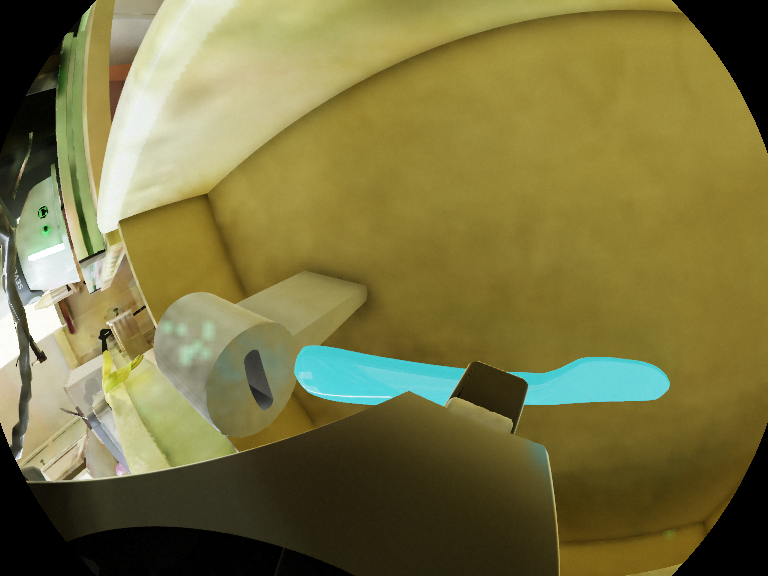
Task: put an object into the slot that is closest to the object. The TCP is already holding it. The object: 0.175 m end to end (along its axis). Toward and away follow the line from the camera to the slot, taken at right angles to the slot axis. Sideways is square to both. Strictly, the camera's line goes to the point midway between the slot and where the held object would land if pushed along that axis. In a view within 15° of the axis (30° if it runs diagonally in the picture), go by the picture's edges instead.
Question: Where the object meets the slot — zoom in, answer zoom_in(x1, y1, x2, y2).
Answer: zoom_in(140, 256, 460, 576)
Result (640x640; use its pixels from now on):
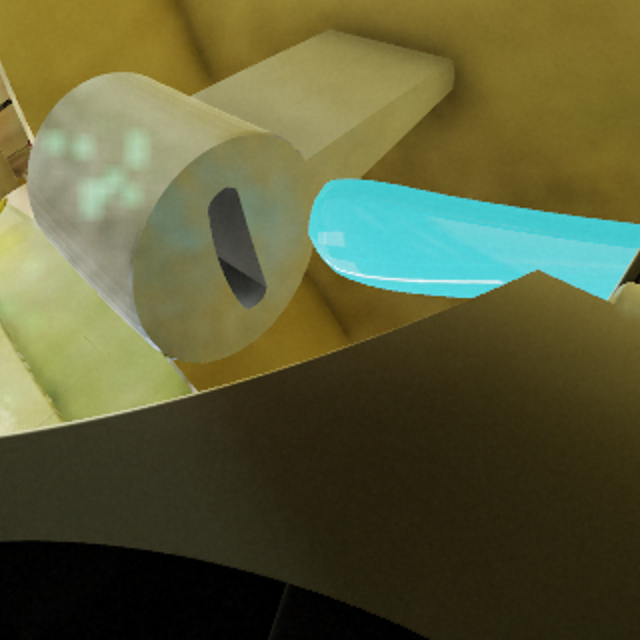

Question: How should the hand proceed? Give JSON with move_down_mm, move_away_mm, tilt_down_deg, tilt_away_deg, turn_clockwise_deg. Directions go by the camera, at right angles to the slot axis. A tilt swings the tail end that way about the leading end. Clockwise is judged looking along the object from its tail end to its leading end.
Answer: {"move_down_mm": 11.5, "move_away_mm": -9.5, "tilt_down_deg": 15, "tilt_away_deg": -10, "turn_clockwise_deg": 0}

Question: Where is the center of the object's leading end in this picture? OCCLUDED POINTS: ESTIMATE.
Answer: (313, 227)

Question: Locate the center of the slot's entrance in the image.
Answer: (237, 254)

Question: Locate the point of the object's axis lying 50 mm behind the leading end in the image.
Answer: (579, 263)

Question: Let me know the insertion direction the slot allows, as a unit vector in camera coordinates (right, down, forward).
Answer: [-0.90, -0.22, 0.39]

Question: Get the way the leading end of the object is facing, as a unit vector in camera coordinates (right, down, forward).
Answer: [-0.99, -0.08, 0.12]

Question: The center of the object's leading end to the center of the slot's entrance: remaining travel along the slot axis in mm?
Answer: 6 mm

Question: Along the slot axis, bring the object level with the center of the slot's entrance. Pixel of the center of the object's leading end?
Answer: (291, 217)
